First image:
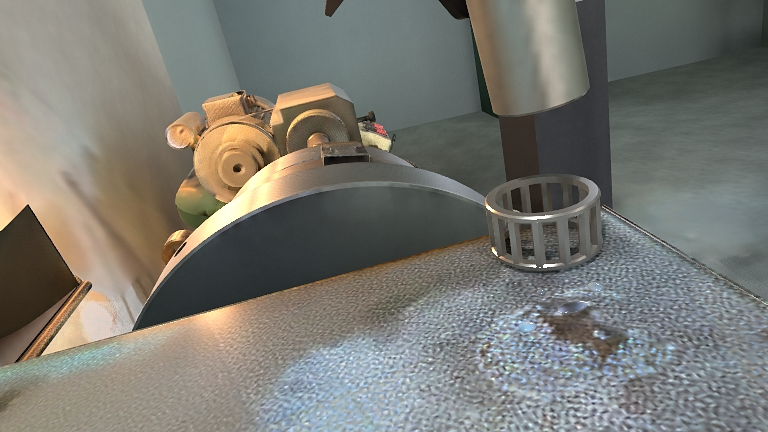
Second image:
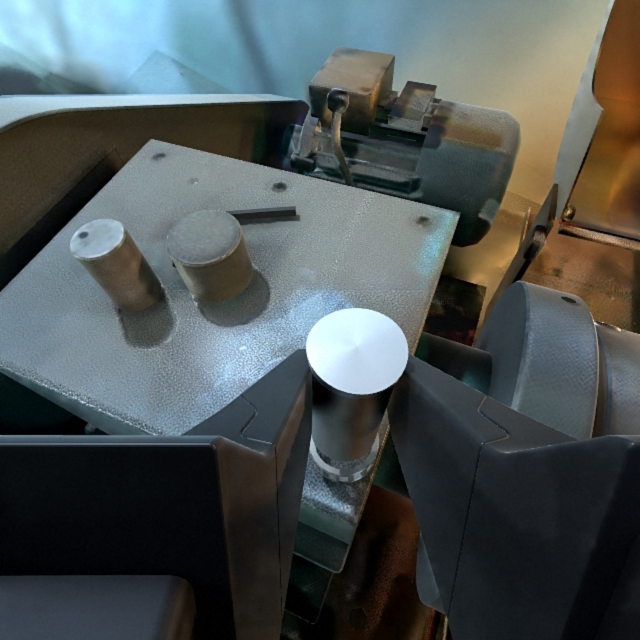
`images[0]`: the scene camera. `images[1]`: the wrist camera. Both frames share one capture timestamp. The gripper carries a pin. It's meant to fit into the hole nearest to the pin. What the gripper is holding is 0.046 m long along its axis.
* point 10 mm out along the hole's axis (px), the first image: (536, 151)
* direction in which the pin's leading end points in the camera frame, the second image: [-0.02, 0.60, 0.80]

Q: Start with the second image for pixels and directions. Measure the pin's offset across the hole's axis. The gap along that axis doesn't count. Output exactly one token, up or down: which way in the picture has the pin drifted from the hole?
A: down

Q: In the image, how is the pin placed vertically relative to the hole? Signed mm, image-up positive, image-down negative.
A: -2.6 mm
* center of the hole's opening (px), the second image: (343, 438)
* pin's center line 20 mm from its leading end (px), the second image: (348, 399)
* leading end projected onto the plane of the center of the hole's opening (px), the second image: (343, 446)
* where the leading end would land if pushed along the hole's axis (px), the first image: (548, 189)
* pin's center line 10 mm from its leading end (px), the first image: (530, 53)

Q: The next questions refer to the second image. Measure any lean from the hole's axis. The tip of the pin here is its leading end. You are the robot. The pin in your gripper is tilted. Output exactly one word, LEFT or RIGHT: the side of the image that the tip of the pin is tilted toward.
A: LEFT

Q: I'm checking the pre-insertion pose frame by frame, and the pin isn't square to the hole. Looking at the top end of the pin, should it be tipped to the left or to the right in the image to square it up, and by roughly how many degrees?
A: To the left, about 4°
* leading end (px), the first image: (540, 100)
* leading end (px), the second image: (343, 429)

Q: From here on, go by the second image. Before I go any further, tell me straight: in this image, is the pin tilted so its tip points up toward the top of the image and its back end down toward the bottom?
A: No

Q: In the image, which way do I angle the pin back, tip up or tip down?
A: Tip up
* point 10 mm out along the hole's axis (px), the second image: (343, 430)
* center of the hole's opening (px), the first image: (540, 193)
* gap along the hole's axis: 20.3 mm

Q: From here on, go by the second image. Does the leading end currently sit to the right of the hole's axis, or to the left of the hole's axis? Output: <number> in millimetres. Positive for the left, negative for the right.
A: 0.0

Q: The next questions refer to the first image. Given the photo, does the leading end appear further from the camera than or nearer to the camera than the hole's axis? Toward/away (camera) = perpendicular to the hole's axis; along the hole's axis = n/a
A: further
